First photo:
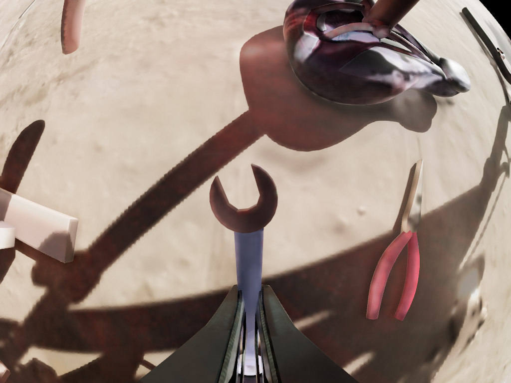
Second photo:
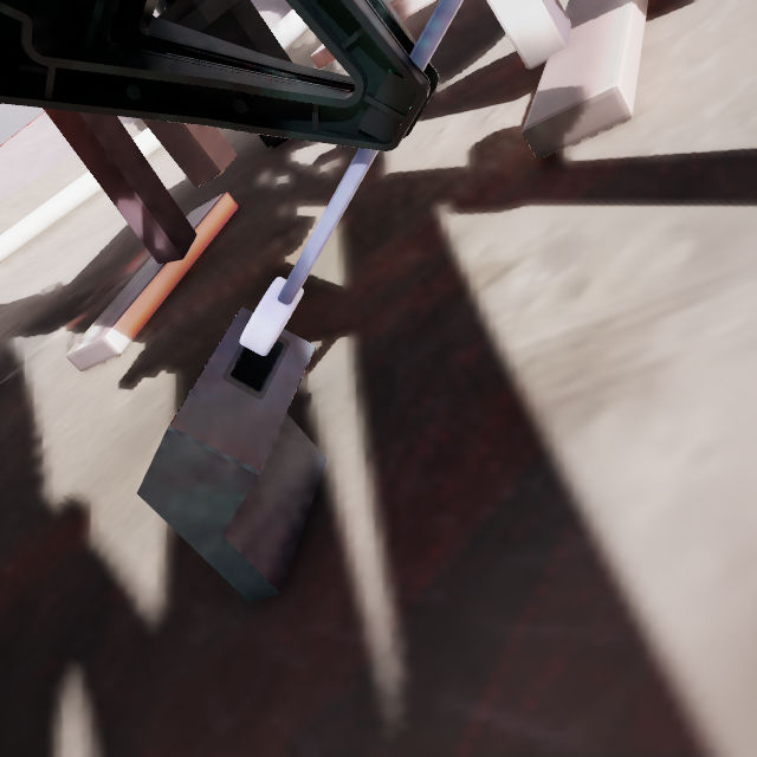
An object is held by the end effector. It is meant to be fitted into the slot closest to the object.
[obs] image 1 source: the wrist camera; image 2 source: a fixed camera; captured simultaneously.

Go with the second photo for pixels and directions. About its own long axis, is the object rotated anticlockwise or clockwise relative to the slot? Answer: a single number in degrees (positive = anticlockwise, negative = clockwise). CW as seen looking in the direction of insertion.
-3
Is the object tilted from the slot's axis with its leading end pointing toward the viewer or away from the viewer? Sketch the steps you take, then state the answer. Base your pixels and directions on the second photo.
Leading end at [255, 345]
50 mm back along its center line: [355, 165]
If it were straight, that would be at [346, 173]
The difference has a component of 13.9 px away from the viewer
At about 2.37 px/mm, that's 13.9 / 2.37 = 5.9 mm
Its back end leans asin(5.9 / 50) = 7° that way, so its leading end points toward the viewer
Answer: Toward
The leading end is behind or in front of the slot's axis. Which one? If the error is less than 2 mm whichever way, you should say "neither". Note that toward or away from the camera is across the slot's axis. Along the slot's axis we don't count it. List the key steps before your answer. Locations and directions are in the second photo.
The second photo: leading end at [255, 345], slot at [257, 359]
The first photo: leading end at [249, 371], slot at [249, 370]
Let g be the gap along the axis, d the offset away from the second photo's camera, and s the offset to the right in the second photo
s ≈ -1.9 mm
In the second photo it looks 2.6 mm out along the axis: 0.75 g + 0.67 d = 2.6
In the first photo it looks 0.4 mm across the axis (right is positive): -0.97 d - 0.24 s = 0.4
Solving: g = 3.4 mm, d = 0.1 mm
Answer: neither
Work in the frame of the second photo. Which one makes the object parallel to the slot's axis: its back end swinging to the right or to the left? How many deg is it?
1 degree left
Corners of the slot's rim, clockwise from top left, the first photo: [233, 364], [263, 365], [264, 376], [233, 375]
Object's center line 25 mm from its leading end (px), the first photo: [249, 352]
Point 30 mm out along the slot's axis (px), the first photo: [254, 348]
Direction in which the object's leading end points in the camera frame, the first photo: [0.00, 0.94, 0.34]
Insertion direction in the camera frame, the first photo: [-0.12, 0.93, 0.35]
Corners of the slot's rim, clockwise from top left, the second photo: [254, 327], [285, 344], [261, 392], [227, 375]
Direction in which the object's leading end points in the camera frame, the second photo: [-0.48, 0.70, 0.53]
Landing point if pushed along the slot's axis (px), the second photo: [250, 355]
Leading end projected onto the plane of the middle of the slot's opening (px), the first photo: [249, 373]
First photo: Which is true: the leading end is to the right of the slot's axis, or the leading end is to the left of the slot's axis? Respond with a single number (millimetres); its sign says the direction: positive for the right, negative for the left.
0.4
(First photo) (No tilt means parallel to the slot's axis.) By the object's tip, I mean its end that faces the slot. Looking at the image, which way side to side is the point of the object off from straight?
Right
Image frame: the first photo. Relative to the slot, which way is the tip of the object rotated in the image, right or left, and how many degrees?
Right, 7 degrees
